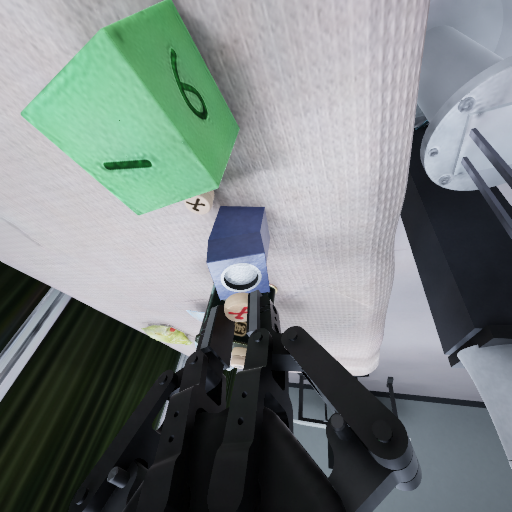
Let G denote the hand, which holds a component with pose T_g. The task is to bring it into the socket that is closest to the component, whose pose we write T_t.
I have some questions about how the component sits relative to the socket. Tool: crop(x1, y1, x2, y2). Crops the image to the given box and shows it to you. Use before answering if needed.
crop(190, 240, 290, 340)
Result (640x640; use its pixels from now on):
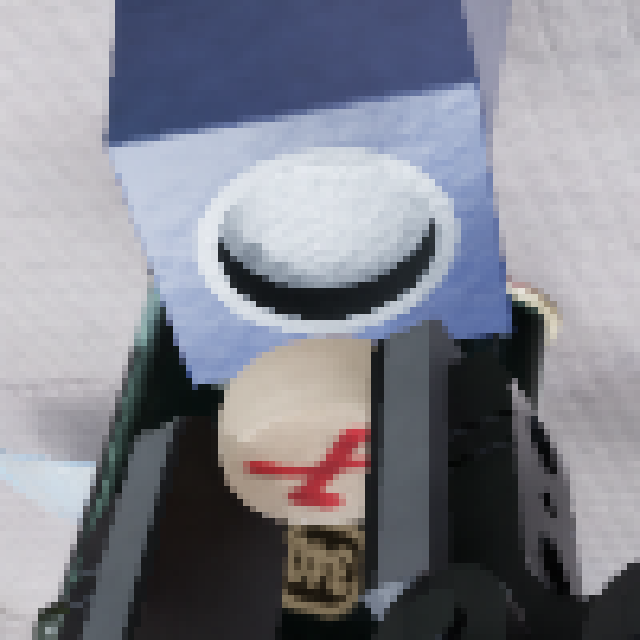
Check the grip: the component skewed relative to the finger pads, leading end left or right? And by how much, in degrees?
0 degrees
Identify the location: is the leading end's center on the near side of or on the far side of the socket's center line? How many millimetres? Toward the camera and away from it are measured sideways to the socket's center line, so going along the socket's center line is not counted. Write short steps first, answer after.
Leading end at (327, 395), socket at (328, 245)
Gap along the axis ≈ 27.1 mm
Pushed straight in, it lands at (314, 228)
Its miss has a component of 19.1 px to the near side
Scale that way ≈ 5.52 px/mm
Offset = 19.1 / 5.52 = 3.5 mm
Answer: Near side, 3.5 mm
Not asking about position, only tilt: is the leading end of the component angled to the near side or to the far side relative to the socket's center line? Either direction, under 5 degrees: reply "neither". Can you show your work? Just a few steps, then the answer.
If it were straight, the component would be seen about 51° from end-on
It's seen about 54° from end-on
Its back end leans 54 - 51 = 3° to the far side, so its leading end points to the near side
Answer: neither
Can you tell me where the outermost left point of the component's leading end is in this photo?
(223, 405)
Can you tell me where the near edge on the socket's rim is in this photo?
(321, 164)
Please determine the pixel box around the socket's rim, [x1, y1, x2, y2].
[216, 163, 437, 320]
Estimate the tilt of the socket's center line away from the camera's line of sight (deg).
45 degrees
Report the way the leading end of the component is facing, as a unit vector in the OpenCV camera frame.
[-0.11, -0.68, 0.73]
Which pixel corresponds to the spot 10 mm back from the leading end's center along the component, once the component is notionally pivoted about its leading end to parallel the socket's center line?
(333, 467)
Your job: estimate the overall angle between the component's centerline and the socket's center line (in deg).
3 degrees
